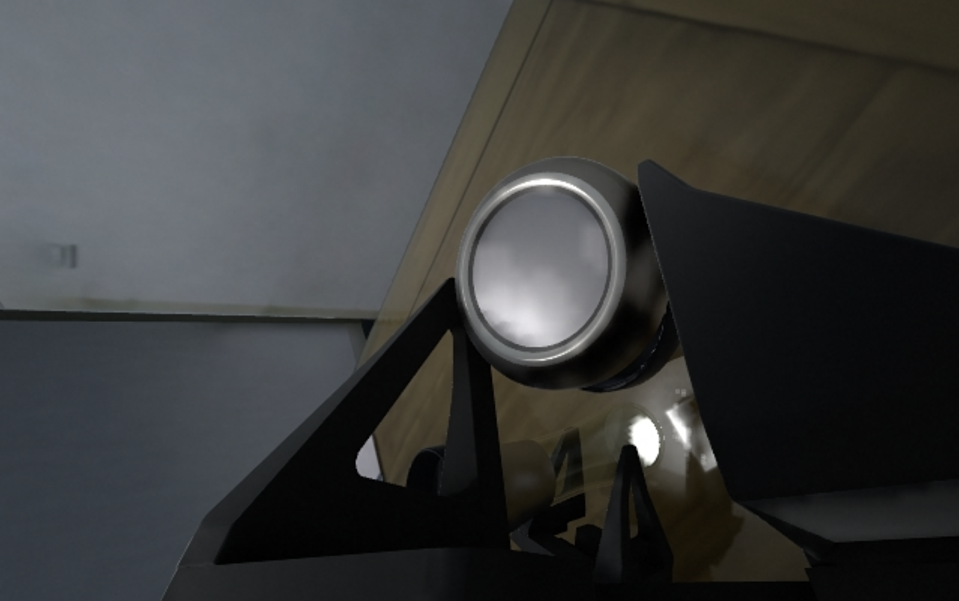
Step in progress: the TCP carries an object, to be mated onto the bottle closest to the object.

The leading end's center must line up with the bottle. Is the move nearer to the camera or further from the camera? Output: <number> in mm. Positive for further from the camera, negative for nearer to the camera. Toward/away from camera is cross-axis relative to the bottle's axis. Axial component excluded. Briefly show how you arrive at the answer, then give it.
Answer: Leading end at (555, 272), bottle at (587, 302)
Gap along the axis ≈ 23.9 mm
Pushed straight on, it lands at (604, 280)
Its miss has a component of 14.2 px nearer to the camera
Scale that way ≈ 2.41 px/mm
Offset = 14.2 / 2.41 = 5.9 mm
=> 5.9
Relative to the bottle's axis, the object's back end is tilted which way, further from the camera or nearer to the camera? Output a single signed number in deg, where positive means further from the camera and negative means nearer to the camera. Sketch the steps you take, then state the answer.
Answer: Leading end at (555, 272)
10 mm back along its center line: (536, 268)
If it were straight, that would be at (529, 268)
The difference has a component of 6.5 px nearer to the camera
At about 2.57 px/mm, that's 6.5 / 2.57 = 2.5 mm
Its back end leans asin(2.5 / 10) = 14° that way, so its leading end points further from the camera
=> -14
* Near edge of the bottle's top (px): (670, 315)
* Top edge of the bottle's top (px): (597, 216)
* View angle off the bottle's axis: 38°
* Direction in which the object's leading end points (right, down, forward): [0.52, 0.12, 0.84]
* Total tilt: 15°
